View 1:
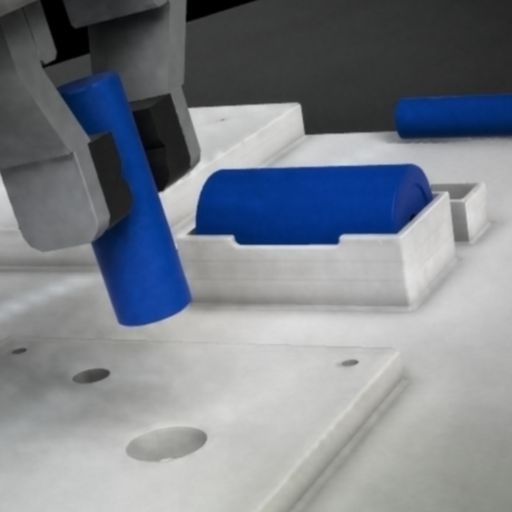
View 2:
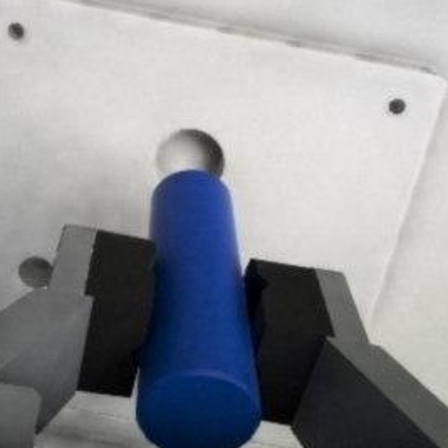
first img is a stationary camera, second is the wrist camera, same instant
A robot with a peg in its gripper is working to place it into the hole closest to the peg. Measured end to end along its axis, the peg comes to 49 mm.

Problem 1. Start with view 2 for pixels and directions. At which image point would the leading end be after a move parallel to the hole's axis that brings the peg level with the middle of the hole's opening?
(188, 152)
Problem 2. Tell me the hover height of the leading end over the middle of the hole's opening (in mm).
30 mm
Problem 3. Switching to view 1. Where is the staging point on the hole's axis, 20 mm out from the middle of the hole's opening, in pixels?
(150, 355)
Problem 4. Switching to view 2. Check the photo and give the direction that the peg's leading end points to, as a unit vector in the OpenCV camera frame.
[0.03, -0.41, 0.91]
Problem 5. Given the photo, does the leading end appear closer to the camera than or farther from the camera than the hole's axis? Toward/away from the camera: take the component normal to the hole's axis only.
closer
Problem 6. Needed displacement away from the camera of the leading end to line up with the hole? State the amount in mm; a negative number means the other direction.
3
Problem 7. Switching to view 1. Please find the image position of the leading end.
(155, 311)
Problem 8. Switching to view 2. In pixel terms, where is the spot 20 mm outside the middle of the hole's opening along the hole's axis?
(190, 196)
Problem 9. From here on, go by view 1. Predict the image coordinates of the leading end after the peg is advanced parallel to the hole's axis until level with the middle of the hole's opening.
(178, 442)
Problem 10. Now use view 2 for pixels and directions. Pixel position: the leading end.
(191, 203)
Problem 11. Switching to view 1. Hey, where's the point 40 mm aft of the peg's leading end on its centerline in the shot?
(94, 127)
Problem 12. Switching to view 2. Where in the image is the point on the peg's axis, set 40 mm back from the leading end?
(196, 363)
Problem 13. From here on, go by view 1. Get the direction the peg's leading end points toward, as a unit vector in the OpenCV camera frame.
[0.30, 0.92, 0.25]
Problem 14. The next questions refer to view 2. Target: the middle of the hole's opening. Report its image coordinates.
(188, 163)
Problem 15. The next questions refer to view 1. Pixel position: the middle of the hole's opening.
(166, 442)
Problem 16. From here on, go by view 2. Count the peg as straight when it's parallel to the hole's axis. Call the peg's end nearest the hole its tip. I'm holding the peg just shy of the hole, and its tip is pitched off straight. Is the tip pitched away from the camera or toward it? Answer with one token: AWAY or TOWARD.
TOWARD
